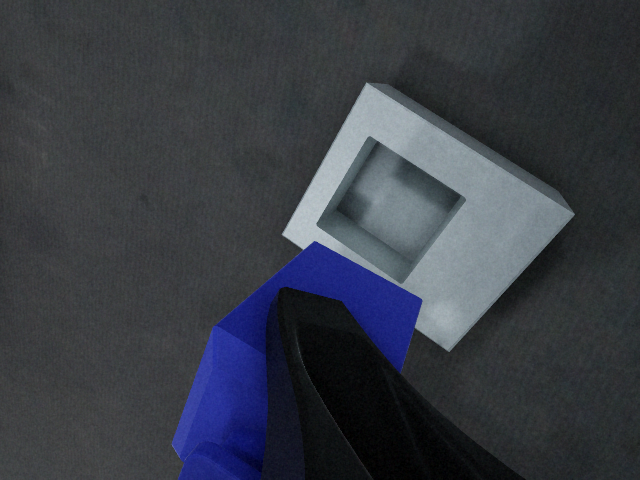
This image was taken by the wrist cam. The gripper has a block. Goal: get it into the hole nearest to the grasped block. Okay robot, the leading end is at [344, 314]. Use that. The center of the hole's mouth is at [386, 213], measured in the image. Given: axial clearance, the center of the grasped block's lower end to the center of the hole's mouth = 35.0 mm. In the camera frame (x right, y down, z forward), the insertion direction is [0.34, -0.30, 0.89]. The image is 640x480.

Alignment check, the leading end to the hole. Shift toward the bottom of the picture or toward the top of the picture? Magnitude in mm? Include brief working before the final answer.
Leading end at [344, 314], hole at [386, 213]
Gap along the axis ≈ 35.0 mm
Pushed straight in, it lands at [366, 279]
Its miss has a component of 68.8 px toward the bottom of the picture
Scale that way ≈ 2.1 px/mm
Offset = 68.8 / 2.1 = 32.8 mm
=> 32.8 mm up
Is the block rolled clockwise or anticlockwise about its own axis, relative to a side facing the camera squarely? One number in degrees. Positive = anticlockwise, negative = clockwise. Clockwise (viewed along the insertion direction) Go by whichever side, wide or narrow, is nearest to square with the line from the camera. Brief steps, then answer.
Across its leading end, its midline runs from [295, 286] to [395, 343]
Square to the camera, that would run from [297, 282] to [393, 346]
So it's rolled about 5° anticlockwise
=> 5
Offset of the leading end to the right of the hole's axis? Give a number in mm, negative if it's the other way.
-7.6
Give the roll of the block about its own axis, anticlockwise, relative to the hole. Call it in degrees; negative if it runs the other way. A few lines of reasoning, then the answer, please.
Across its leading end, its midline runs from [295, 286] to [395, 343]
Matched to the hole, that would run from [298, 281] to [392, 348]
So it's rolled about 7° anticlockwise
=> 7
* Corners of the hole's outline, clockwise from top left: [368, 135], [467, 199], [401, 284], [315, 225]
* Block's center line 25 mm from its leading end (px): [323, 346]
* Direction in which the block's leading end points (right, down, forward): [0.34, -0.30, 0.89]
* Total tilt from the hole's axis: 0 deg
